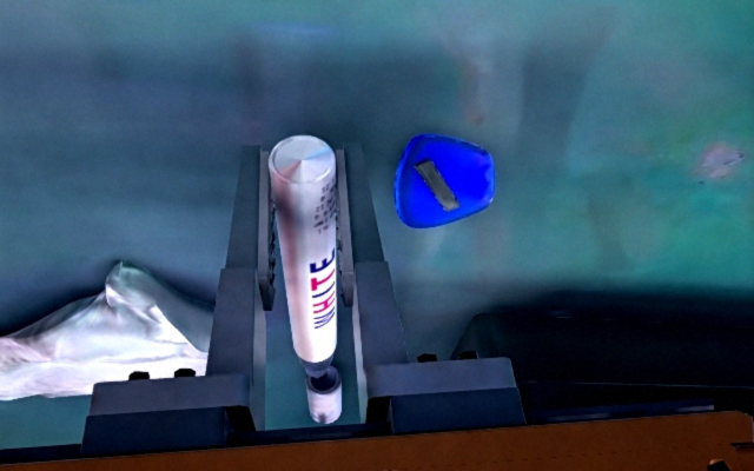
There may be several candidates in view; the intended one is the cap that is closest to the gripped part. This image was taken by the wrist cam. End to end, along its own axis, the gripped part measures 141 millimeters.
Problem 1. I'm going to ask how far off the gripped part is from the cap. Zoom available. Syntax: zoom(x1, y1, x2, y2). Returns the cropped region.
zoom(250, 310, 370, 430)
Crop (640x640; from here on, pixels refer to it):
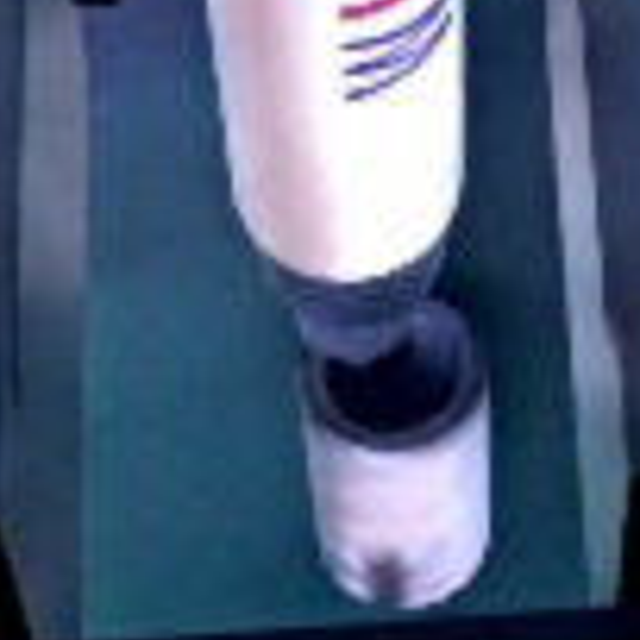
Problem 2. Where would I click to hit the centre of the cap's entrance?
[392, 370]
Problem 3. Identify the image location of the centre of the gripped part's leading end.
[360, 356]
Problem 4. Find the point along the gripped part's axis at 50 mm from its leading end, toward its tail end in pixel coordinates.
[340, 78]
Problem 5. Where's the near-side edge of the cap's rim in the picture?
[397, 432]
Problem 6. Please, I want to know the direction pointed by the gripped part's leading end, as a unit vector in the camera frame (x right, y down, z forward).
[-0.05, 0.56, 0.83]
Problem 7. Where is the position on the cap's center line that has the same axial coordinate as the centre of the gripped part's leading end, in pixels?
[389, 326]
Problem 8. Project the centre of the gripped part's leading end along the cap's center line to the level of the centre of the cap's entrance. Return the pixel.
[364, 400]
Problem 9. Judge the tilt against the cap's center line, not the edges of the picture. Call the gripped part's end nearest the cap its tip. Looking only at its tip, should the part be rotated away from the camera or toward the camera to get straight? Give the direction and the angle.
Toward the camera, 9°
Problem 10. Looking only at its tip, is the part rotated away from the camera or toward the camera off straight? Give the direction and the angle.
Away from the camera, 9°
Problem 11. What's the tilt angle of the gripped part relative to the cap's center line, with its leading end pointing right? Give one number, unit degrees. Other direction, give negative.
0
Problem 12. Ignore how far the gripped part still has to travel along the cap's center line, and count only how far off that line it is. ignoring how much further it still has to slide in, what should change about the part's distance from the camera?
make it farther
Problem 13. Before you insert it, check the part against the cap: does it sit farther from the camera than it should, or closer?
Closer
